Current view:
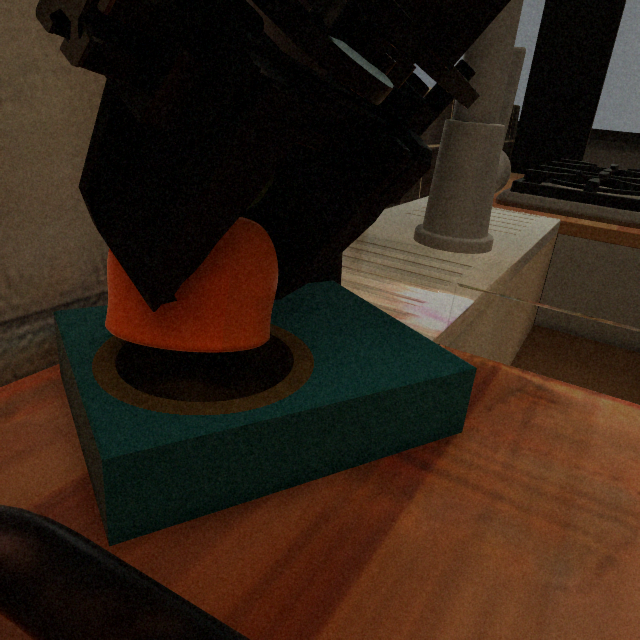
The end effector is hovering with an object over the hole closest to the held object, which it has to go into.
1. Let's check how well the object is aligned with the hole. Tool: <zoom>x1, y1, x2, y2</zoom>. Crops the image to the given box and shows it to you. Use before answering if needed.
<zoom>0, 110, 380, 490</zoom>
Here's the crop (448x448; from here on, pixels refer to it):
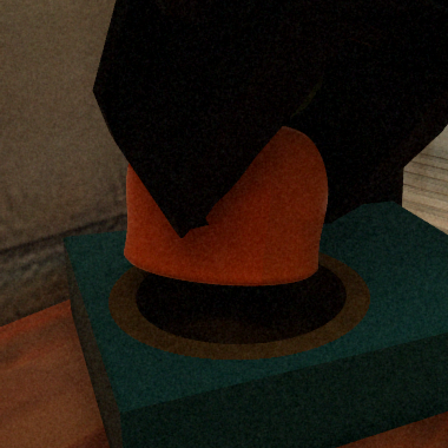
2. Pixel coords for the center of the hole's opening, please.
(244, 289)
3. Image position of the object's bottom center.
(224, 261)
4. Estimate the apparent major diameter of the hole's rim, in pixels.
210 px
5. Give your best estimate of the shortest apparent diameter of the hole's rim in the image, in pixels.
95 px
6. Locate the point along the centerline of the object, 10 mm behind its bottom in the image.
(228, 211)
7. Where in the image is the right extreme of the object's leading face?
(317, 268)
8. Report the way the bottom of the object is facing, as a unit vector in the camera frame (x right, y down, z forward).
[-0.13, 0.98, 0.18]
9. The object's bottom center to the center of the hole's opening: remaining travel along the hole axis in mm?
6.9 mm
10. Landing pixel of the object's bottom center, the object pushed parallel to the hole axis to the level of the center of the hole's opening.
(224, 293)
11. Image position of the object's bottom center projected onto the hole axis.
(244, 258)
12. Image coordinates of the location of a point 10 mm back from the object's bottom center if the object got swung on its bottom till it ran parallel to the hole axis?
(223, 213)
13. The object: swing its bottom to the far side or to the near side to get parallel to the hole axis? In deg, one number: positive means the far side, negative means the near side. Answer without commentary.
12
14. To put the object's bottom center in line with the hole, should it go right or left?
Right
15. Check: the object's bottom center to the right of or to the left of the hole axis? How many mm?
Left, 3.9 mm
